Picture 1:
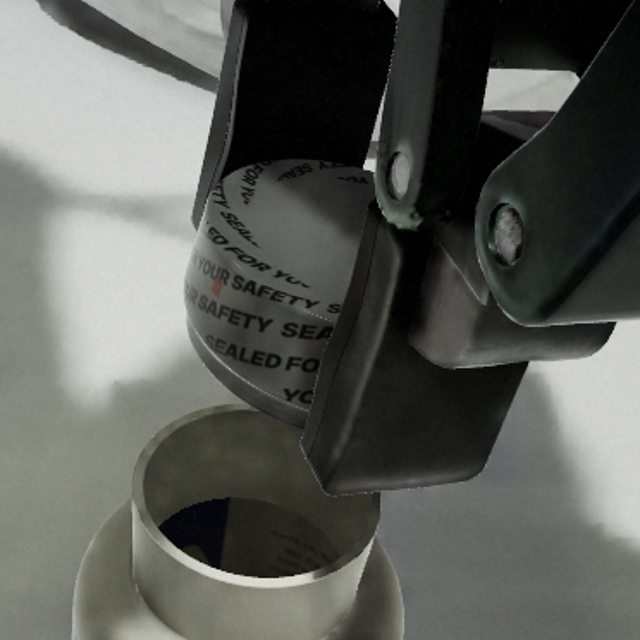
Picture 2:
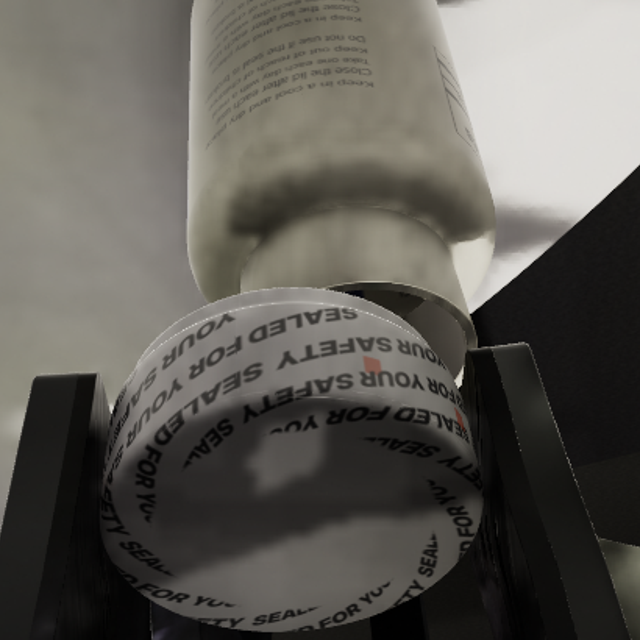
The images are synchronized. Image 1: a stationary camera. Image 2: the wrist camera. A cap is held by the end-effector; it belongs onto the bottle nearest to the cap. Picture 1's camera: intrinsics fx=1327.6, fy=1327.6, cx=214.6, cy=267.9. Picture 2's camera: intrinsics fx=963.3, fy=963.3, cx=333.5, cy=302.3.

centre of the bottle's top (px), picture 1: (257, 486)
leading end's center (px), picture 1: (320, 346)
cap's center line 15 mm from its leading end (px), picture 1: (353, 254)
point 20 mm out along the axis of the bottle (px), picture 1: (275, 371)
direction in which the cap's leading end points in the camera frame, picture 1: [-0.23, 0.81, 0.54]
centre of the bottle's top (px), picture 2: (358, 364)
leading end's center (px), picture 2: (287, 408)
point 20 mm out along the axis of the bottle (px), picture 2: (374, 494)
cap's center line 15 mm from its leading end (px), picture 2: (294, 511)
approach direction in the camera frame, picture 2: [-0.08, -0.75, 0.66]
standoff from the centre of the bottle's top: 14.0 mm
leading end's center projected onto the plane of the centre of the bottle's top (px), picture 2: (281, 317)
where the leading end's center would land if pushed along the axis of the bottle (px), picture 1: (306, 423)
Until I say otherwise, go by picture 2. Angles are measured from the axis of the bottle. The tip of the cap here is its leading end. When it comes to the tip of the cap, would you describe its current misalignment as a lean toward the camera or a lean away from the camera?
Away
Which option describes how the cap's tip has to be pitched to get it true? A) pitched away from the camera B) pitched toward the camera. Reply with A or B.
B
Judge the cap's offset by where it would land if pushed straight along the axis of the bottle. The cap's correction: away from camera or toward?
Away from the camera.
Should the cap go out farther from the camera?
Yes
